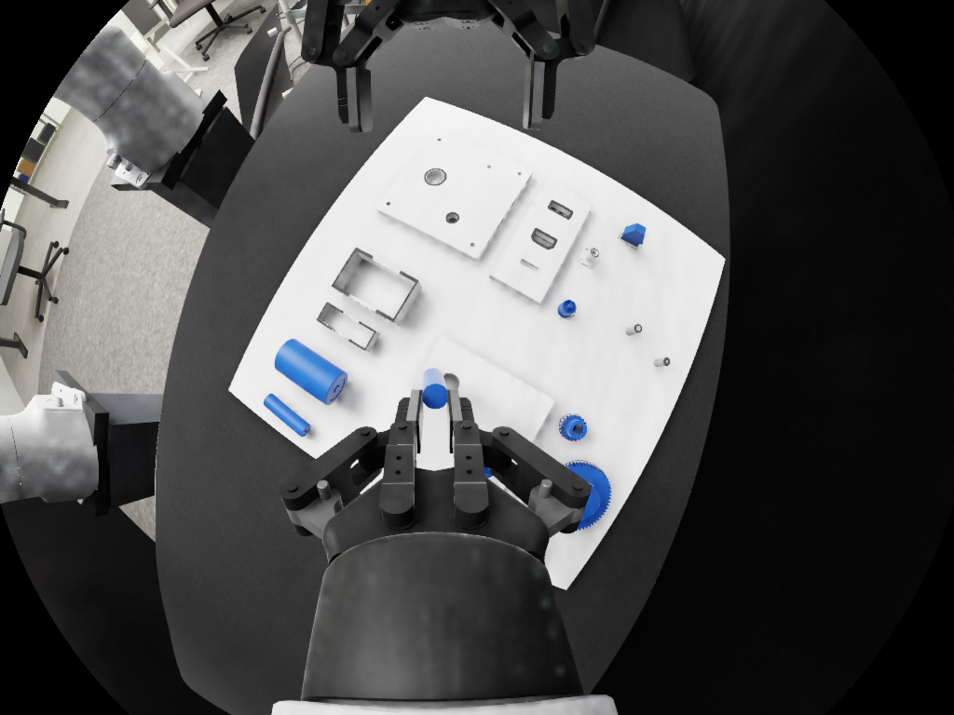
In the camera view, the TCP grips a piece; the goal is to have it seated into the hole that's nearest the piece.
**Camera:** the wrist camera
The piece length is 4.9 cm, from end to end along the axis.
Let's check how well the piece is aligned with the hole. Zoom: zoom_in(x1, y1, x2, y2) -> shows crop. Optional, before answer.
zoom_in(380, 330, 480, 430)
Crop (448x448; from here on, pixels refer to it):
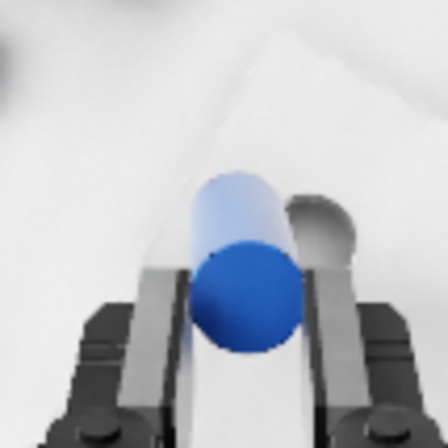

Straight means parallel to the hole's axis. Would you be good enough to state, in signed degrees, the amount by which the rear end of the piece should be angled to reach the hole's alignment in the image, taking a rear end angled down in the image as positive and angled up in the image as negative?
-14.0°

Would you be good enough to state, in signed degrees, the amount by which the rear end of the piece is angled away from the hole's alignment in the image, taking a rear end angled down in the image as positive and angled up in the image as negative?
+14.0°

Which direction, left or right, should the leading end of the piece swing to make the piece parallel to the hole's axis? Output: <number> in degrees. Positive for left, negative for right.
-8.1

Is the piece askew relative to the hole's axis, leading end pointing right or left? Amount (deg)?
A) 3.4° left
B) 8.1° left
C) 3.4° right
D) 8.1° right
B

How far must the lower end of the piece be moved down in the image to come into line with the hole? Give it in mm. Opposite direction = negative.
4

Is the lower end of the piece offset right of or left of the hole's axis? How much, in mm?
left, 10 mm

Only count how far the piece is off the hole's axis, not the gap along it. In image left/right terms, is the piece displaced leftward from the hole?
Yes
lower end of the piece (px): (237, 218)
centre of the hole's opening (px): (309, 241)
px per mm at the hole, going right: 5.6
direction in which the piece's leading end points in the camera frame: [-0.15, -0.16, 0.97]

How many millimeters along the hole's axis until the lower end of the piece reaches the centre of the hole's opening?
Unclear when looking along the axis: probably 13 to 41 mm. A side view would help.
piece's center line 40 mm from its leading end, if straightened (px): (204, 211)
